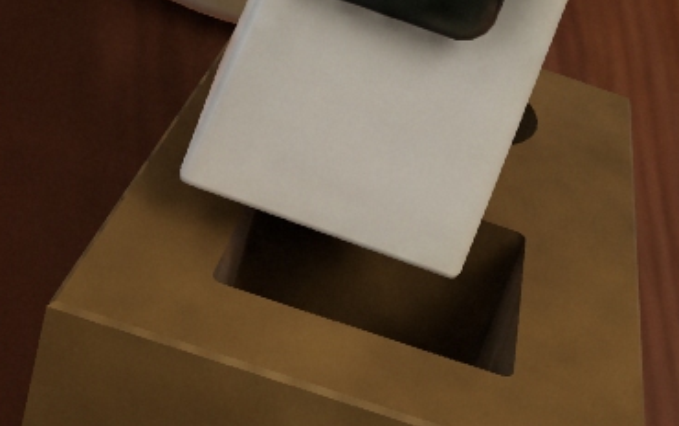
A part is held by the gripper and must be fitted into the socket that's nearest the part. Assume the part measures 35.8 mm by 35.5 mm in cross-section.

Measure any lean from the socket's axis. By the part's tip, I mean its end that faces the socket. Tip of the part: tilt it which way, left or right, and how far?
4° to the right
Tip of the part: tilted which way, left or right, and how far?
4° to the left
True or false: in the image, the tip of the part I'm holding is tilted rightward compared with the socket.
False
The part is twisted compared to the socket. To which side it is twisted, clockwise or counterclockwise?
Counterclockwise
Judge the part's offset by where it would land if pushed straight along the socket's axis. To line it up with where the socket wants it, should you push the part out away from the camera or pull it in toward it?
Pull in
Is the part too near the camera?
No
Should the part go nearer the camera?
Yes
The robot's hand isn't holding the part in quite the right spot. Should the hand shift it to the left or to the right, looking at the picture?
It should shift it to the right.
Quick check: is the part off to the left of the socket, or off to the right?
It's off to the left.
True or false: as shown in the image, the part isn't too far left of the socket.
False
